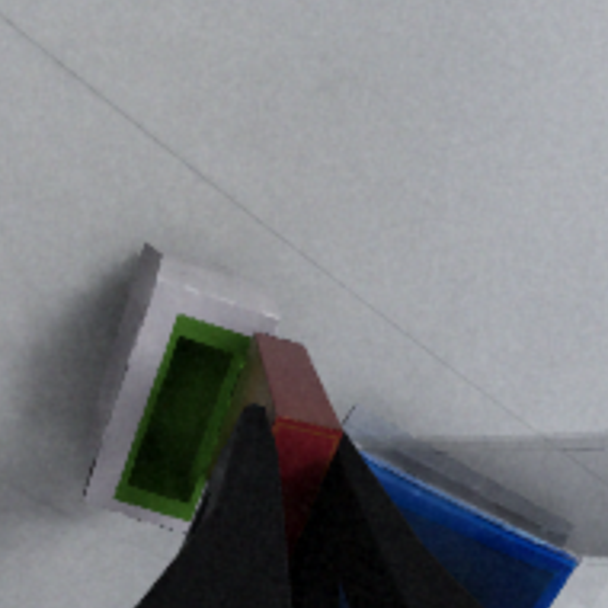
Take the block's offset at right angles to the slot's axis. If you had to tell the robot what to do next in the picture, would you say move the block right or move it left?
I'd say move it left.
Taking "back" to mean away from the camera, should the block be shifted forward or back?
back
